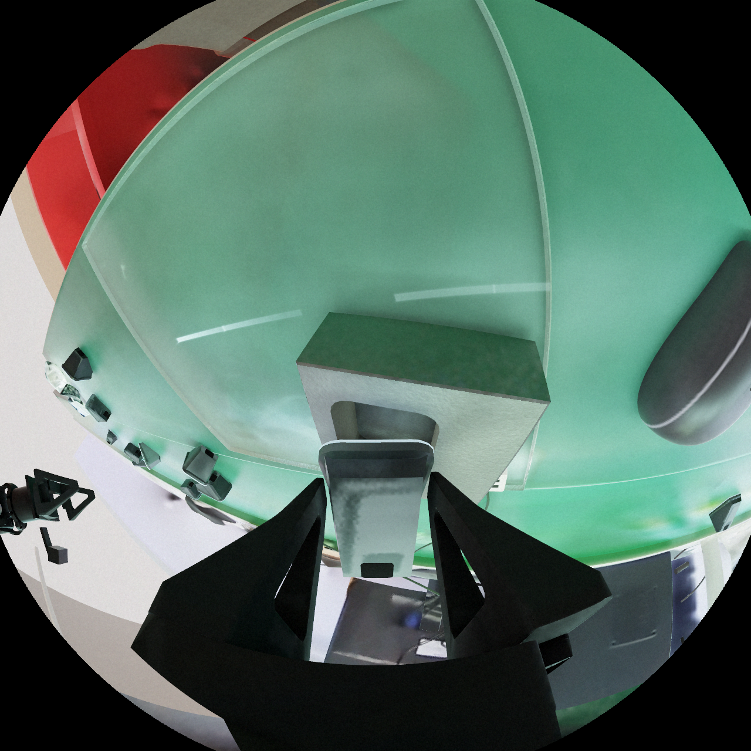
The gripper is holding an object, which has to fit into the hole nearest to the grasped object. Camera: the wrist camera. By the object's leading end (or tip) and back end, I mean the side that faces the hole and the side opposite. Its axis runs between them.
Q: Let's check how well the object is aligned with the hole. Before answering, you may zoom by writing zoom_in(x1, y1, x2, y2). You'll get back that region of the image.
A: zoom_in(270, 320, 540, 590)
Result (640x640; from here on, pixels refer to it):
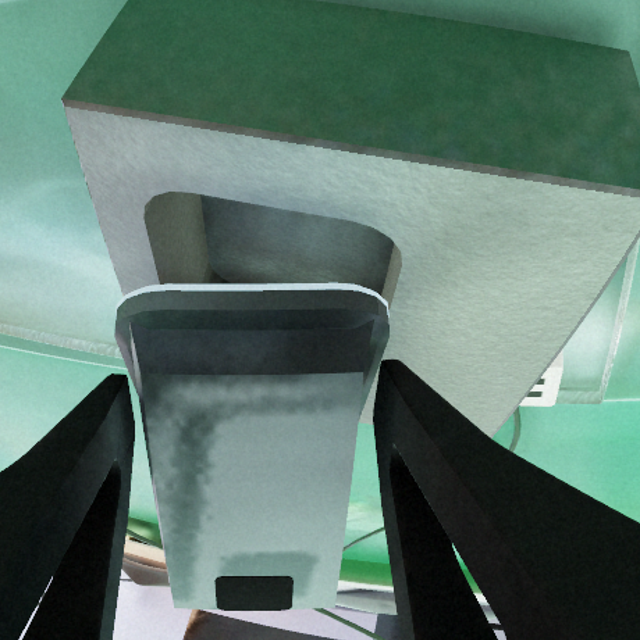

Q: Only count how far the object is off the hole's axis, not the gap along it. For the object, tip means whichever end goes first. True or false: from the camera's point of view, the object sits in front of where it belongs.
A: False

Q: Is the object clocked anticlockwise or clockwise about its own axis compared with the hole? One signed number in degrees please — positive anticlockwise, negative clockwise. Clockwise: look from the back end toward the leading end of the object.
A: -1

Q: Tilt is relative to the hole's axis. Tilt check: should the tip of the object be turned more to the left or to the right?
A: right

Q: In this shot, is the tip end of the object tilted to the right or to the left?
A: It's tilted to the left.

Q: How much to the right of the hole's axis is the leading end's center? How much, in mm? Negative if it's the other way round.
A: -0.2

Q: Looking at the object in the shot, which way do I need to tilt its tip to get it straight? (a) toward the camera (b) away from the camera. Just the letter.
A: a
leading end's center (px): (253, 374)
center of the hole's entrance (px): (269, 317)
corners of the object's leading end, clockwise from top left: (106, 277), (397, 275), (346, 430), (161, 431)
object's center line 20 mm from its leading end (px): (253, 471)
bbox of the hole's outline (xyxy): [135, 182, 411, 405]
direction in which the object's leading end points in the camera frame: [0.00, -0.71, 0.71]
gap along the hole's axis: 11.4 mm
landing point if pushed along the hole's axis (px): (266, 325)
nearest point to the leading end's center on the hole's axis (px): (255, 368)
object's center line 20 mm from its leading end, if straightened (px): (226, 468)
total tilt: 14°
